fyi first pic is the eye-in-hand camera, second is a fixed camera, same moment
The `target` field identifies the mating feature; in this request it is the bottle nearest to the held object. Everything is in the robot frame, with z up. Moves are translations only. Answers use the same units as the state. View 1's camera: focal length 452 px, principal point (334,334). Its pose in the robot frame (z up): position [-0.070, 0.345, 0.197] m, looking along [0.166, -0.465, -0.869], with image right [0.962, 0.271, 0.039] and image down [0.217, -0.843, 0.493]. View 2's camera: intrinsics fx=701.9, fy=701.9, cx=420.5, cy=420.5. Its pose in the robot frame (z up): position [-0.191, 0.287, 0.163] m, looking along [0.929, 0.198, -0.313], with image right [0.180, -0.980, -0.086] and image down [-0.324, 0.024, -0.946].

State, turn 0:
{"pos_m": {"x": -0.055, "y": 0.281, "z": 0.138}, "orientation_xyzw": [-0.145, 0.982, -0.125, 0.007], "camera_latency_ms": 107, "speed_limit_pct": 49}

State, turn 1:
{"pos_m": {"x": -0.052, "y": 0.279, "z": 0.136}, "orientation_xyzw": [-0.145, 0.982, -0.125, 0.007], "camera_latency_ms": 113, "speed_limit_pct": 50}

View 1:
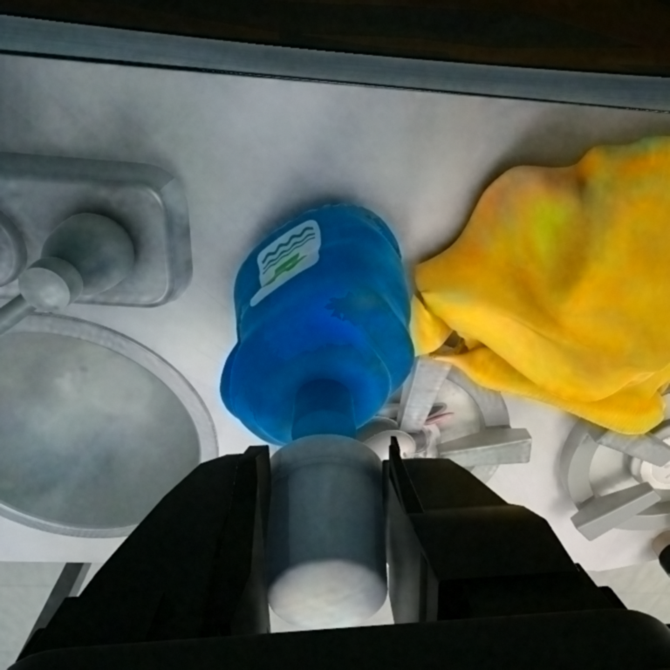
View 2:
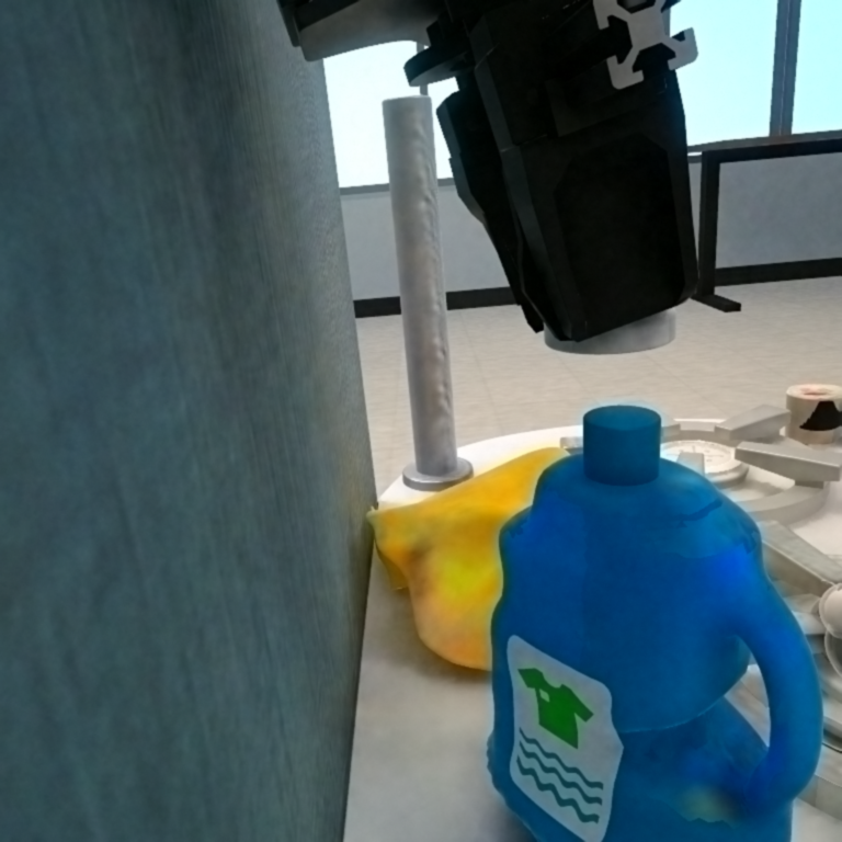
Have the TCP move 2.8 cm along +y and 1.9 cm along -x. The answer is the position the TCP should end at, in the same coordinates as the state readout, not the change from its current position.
{"x": -0.071, "y": 0.307, "z": 0.136}
